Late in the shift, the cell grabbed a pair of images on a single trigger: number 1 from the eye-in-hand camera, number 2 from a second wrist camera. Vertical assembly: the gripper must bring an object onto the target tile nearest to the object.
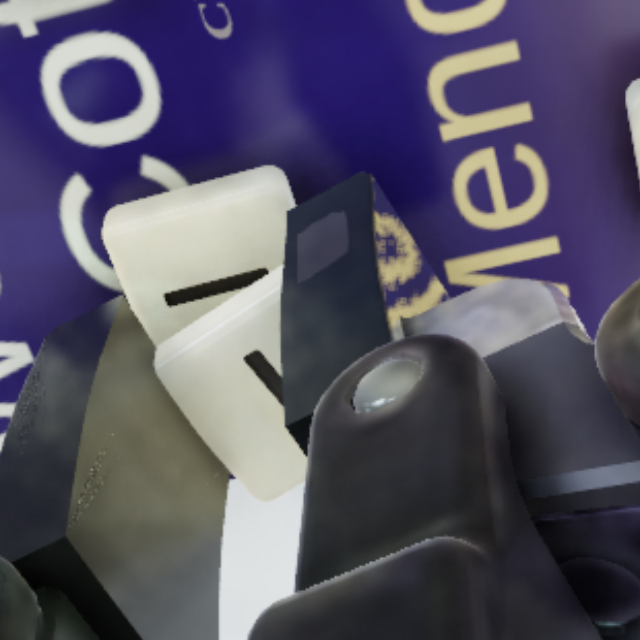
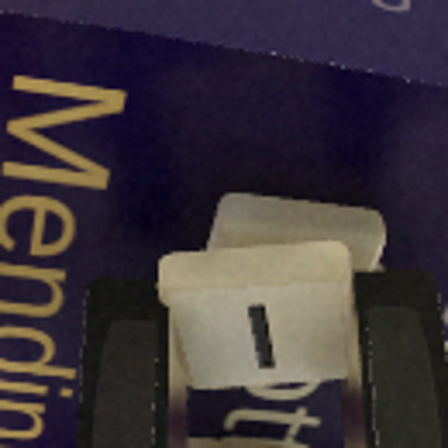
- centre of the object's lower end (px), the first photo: [283, 371]
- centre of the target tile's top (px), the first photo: [217, 285]
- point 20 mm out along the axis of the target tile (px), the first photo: [209, 403]
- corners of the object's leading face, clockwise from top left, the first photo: [144, 352], [307, 246], [421, 390], [261, 486]
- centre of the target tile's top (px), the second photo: [288, 285]
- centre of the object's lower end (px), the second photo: [261, 304]
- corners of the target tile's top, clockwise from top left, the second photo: [222, 216], [392, 236], [345, 345], [191, 331]
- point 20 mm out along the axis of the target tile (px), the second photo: [304, 425]
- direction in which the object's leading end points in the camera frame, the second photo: [-0.04, -0.77, 0.63]
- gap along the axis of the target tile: 8.9 mm
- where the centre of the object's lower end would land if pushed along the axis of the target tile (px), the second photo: [256, 244]
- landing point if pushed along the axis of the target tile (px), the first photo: [283, 320]
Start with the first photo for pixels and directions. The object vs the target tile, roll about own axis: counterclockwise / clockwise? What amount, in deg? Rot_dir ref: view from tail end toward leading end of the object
counterclockwise, 18.9°
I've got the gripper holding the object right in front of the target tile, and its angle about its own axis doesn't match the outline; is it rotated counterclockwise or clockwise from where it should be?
It's rotated 18.9° counterclockwise from where it should be.
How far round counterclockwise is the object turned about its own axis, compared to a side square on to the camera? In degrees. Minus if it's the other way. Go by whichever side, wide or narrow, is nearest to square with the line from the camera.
34.1
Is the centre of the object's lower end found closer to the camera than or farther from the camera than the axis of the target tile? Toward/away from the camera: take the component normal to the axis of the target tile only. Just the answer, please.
farther
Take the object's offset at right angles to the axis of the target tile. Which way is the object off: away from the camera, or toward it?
away
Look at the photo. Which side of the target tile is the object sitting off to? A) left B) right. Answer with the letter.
B
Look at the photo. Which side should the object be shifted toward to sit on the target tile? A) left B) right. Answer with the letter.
A
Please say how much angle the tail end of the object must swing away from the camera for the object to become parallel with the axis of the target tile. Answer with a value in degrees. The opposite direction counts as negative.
4.9
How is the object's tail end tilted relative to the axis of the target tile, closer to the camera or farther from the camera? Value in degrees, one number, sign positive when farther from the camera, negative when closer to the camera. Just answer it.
-4.9
